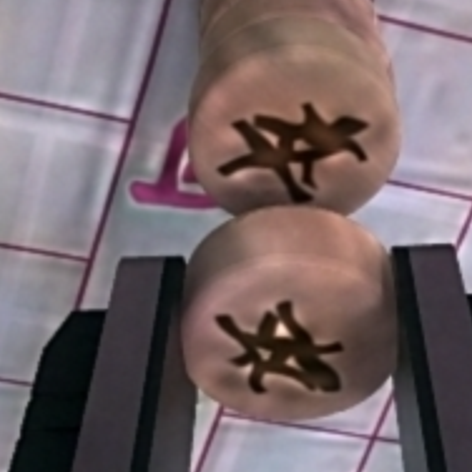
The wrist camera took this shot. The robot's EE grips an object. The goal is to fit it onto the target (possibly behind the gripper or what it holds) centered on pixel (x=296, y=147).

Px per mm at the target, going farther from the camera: 7.4
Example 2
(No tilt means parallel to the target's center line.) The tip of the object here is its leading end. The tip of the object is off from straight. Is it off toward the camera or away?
toward
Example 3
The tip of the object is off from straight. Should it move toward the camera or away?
away
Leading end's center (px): [289, 281]
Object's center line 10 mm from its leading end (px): [290, 350]
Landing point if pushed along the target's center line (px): [287, 258]
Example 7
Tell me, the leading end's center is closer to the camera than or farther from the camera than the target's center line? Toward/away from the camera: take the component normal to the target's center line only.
Farther
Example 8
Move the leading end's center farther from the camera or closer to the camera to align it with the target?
Closer
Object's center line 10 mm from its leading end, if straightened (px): [296, 345]
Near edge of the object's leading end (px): [278, 199]
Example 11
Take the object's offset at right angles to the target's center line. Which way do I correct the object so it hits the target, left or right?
right
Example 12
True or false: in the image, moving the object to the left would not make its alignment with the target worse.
False
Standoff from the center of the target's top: 4 mm
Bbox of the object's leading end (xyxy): [183, 199, 396, 356]
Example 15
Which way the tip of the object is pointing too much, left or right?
It points too much to the right.
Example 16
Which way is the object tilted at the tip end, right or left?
Right
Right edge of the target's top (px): [404, 134]
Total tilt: 6 degrees
